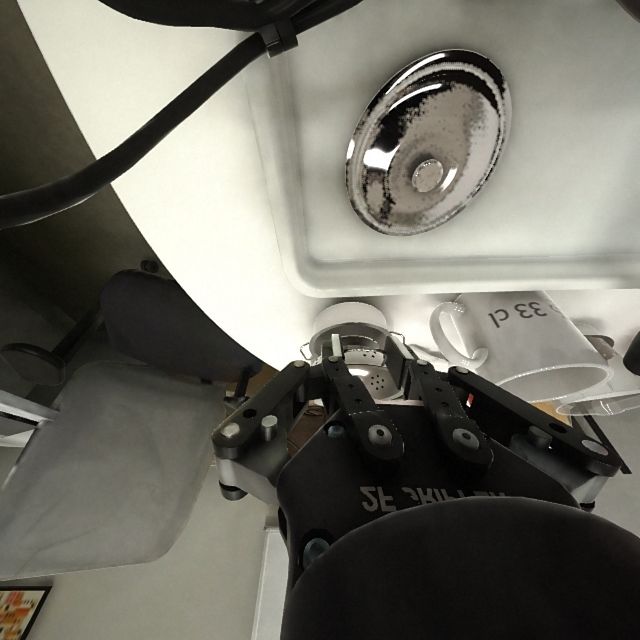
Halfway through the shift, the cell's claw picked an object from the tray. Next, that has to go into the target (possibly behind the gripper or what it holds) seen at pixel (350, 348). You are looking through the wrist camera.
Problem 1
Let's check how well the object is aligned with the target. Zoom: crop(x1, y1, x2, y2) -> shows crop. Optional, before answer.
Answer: crop(260, 250, 440, 430)
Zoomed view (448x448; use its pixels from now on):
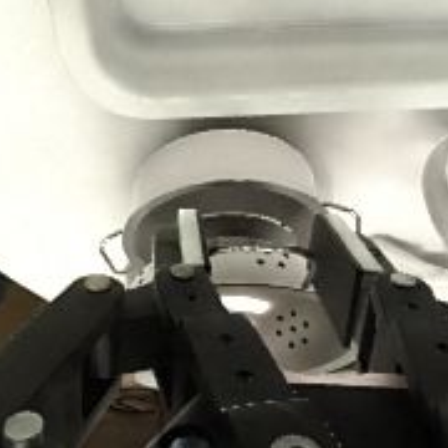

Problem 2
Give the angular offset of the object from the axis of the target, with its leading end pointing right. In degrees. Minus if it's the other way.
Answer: 1

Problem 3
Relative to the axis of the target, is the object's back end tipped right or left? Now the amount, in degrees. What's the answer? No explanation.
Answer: left, 1°

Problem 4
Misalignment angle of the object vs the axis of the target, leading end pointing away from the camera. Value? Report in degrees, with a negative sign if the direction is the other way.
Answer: -2

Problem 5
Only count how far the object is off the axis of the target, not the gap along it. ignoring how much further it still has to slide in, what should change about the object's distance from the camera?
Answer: make it farther
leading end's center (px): (227, 249)
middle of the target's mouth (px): (226, 245)
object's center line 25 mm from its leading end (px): (230, 306)
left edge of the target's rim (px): (132, 250)
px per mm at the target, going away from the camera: 1.1
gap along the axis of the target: 19.2 mm
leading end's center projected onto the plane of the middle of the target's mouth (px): (224, 211)
